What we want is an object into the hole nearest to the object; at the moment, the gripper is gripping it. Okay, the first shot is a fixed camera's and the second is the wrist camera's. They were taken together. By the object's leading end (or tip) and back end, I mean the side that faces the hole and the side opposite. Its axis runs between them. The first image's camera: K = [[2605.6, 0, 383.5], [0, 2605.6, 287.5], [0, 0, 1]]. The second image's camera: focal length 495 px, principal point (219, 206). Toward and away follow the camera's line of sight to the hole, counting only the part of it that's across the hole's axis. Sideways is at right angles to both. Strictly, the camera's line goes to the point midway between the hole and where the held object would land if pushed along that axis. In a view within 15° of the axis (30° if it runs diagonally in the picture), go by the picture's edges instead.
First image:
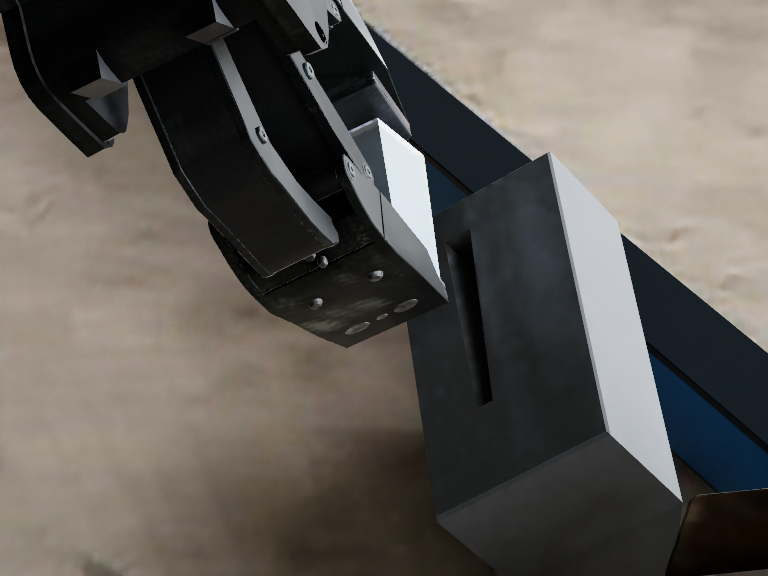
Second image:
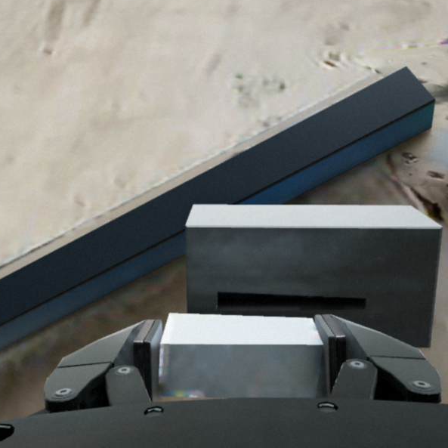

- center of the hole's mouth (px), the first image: (473, 315)
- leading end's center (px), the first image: (432, 226)
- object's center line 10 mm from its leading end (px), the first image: (408, 203)
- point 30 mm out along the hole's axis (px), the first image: (402, 249)
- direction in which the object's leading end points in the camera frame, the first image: [0.57, 0.52, 0.64]
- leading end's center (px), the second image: (240, 316)
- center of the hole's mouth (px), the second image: (290, 300)
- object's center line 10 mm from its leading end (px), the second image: (240, 330)
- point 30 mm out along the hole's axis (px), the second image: (301, 342)
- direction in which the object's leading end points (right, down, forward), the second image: [0.05, -0.23, 0.97]
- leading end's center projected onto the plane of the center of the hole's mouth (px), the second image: (240, 298)
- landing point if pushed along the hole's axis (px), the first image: (465, 258)

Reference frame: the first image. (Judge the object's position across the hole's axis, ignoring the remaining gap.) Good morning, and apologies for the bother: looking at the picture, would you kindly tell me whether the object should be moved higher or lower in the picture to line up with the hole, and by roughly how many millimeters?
Lower, by 8.7 mm

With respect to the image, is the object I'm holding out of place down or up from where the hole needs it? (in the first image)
up

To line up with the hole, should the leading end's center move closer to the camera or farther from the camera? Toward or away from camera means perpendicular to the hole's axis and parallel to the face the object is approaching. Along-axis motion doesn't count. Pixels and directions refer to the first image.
closer

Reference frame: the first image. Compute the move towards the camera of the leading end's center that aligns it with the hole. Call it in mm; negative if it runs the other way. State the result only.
+16.1
